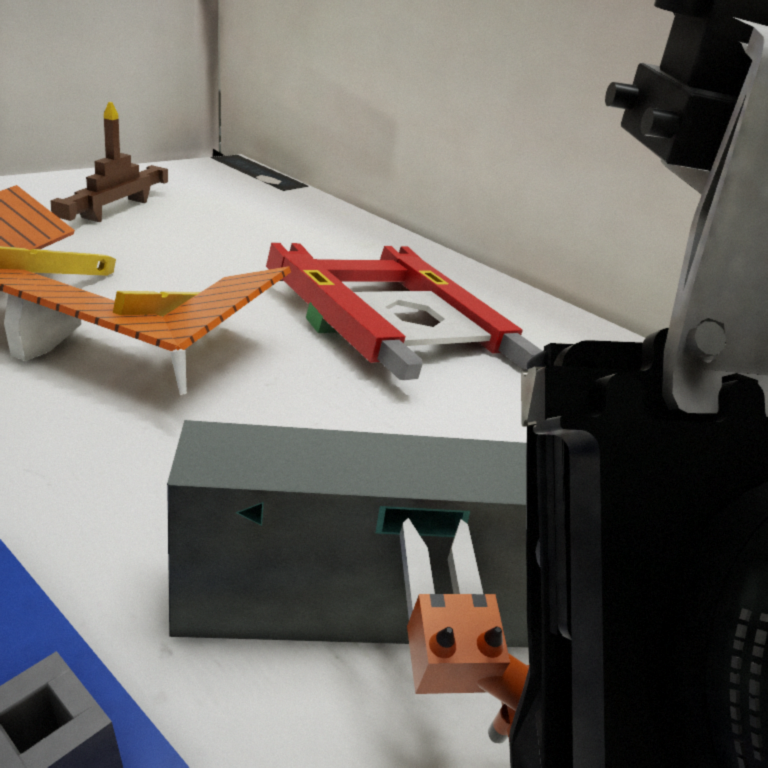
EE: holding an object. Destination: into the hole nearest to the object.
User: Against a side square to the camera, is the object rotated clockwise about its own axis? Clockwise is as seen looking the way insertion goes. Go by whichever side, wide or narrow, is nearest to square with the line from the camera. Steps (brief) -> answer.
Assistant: Across its leading end, its midline runs from [402, 523] to [463, 524]
Square to the camera, that would run from [401, 528] to [463, 519]
So it's rolled about 17° clockwise
=> Yes

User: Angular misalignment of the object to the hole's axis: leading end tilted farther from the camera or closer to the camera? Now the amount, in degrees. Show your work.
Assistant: If it were straight, the object would be seen about 42° from end-on
It's seen about 56° from end-on
Its tail end leans 56 - 42 = 14° farther from the camera, so its leading end points closer to the camera
=> 14° closer

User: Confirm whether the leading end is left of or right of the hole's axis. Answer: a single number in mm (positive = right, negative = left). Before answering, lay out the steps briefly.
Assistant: Leading end at [432, 523], hole at [422, 522]
Gap along the axis ≈ 1.3 mm
Pushed straight in, it lands at [432, 521]
Its miss has a component of 9.6 px right
Scale that way ≈ 3.13 px/mm
Offset = 9.6 / 3.13 = 3.1 mm
=> 3.1
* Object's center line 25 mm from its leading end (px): [444, 594]
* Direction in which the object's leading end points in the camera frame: [-0.09, -0.70, 0.71]
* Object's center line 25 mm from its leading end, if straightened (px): [444, 581]
